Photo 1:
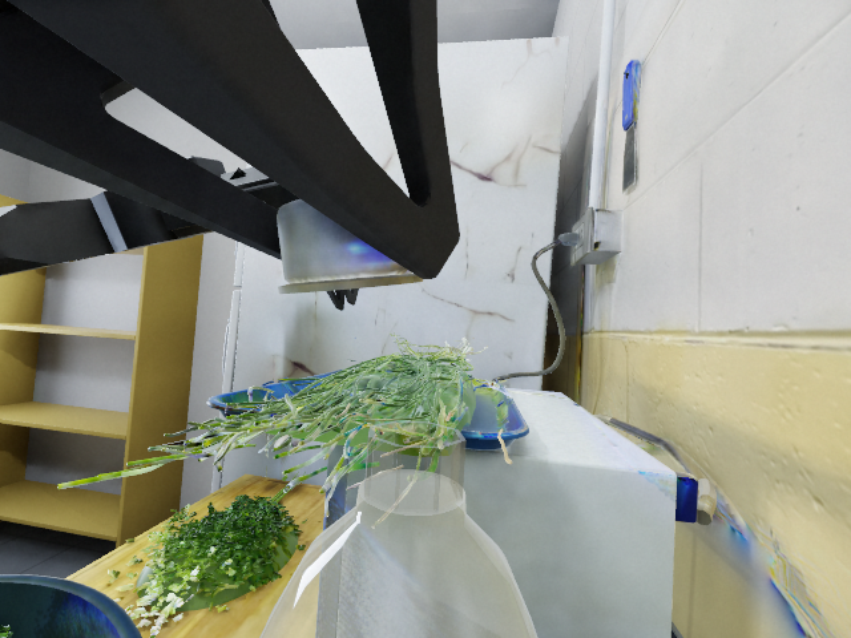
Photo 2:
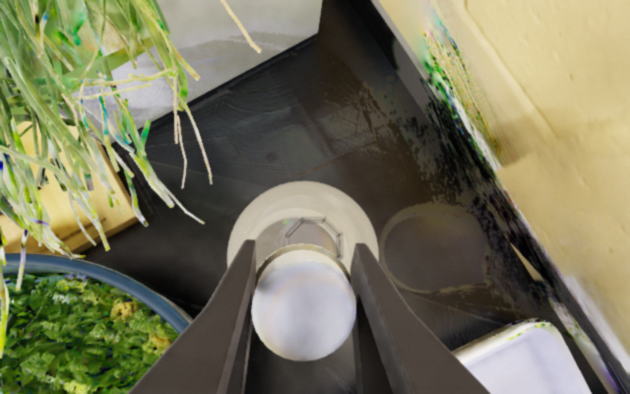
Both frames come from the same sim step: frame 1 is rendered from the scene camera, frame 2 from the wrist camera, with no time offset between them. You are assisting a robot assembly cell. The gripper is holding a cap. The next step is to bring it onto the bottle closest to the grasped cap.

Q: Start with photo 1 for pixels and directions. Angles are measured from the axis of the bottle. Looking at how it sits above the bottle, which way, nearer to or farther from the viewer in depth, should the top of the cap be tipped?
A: Away from the viewer
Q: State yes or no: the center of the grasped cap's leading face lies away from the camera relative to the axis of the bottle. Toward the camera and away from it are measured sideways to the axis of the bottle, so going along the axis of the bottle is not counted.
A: no
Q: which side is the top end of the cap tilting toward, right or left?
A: left
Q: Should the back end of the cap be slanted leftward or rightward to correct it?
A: It should be slanted rightward.
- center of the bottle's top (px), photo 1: (416, 432)
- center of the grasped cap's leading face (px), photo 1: (353, 287)
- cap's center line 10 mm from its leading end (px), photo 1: (349, 243)
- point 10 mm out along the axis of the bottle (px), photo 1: (418, 393)
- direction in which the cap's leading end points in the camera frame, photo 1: [0.08, 0.99, 0.12]
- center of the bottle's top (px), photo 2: (314, 245)
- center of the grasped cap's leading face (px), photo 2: (302, 294)
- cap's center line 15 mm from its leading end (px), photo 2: (304, 308)
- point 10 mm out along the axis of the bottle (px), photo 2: (316, 243)
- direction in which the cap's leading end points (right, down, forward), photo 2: [-0.06, -0.04, 1.00]
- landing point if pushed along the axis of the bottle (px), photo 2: (298, 290)
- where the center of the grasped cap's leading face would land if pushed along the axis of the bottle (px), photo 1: (342, 439)
